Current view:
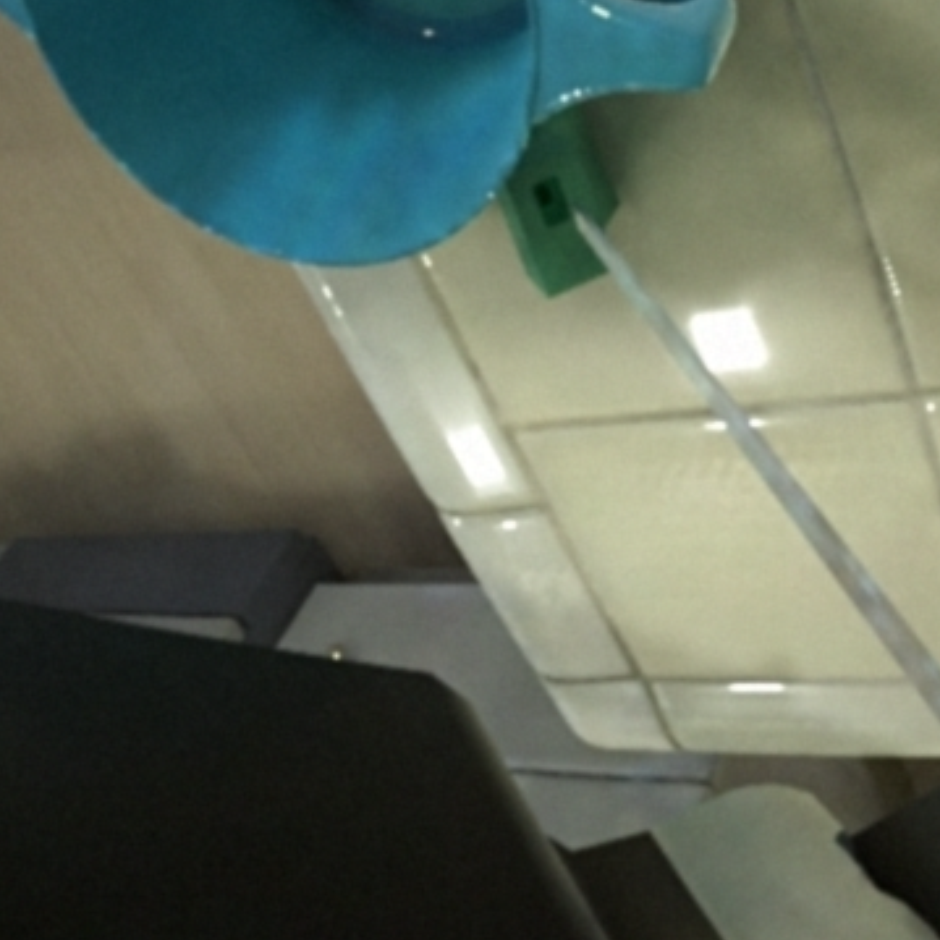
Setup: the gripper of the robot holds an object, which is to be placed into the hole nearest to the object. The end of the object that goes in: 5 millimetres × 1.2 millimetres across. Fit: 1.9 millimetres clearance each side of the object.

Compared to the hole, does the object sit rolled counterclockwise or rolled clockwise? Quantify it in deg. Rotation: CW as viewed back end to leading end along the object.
clockwise, 4°
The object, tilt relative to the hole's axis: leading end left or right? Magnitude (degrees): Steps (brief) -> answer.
Leading end at (578,215)
50 mm back along its center line: (658,322)
If it were straight, that would be at (686,304)
The difference has a component of 27.8 px left
At about 7.22 px/mm, that's 27.8 / 7.22 = 3.9 mm
Its back end leans asin(3.9 / 50) = 4° that way, so its leading end points right
=> right, 4°
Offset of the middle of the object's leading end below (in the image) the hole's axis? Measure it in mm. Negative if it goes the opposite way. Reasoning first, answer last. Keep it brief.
Leading end at (578,215), hole at (551,201)
Gap along the axis ≈ 20.7 mm
Pushed straight in, it lands at (545,188)
Its miss has a component of 13.8 px up in the image
Scale that way ≈ 5.4 px/mm
Offset = 13.8 / 5.4 = 2.6 mm
=> -2.6
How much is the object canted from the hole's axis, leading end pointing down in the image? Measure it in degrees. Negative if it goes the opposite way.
-2
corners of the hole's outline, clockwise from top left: (530,185), (556,174), (572,217), (546,228)
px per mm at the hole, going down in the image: 5.4
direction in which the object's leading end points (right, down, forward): [-0.30, -0.39, 0.87]
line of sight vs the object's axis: 20°
